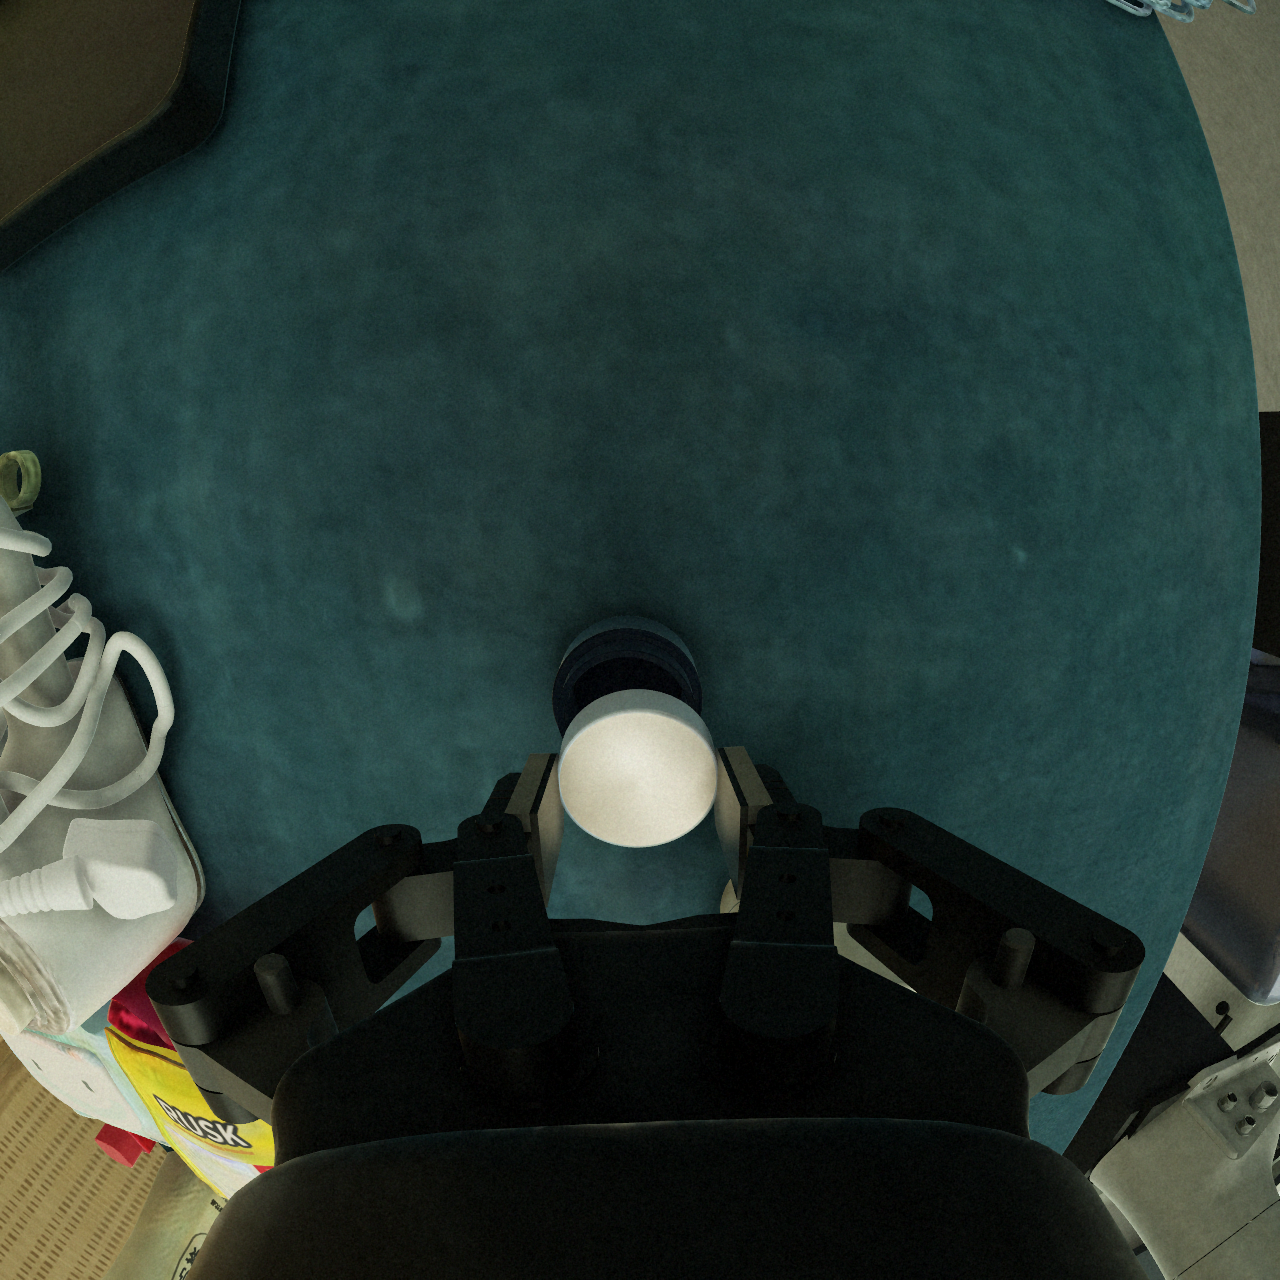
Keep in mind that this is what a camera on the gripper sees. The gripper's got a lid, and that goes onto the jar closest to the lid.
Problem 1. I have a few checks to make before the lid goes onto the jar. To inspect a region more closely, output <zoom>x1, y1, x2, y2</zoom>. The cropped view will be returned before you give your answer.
<zoom>470, 600, 820, 950</zoom>
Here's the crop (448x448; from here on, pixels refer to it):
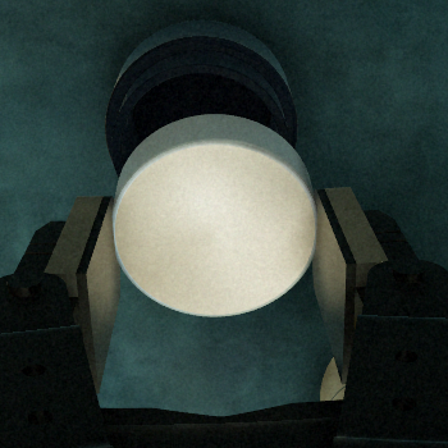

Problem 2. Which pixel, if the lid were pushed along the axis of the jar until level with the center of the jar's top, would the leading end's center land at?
[214, 199]

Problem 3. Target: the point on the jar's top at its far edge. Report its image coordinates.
[199, 231]

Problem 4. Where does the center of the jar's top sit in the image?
[200, 150]

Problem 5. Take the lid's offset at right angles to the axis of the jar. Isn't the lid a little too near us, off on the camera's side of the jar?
No

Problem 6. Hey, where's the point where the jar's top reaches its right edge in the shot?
[290, 151]

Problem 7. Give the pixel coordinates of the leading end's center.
[214, 204]

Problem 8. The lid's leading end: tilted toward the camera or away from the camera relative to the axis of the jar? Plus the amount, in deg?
toward, 5°

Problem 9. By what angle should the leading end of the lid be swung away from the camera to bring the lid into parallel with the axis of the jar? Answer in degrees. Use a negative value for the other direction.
5

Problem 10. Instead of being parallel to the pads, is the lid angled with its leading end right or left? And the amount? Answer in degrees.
0°

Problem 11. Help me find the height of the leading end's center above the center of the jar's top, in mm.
3 mm

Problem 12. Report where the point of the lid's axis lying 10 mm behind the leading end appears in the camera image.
[215, 229]

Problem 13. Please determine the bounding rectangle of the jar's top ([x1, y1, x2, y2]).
[111, 64, 289, 229]

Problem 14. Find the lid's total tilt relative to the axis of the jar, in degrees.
5°
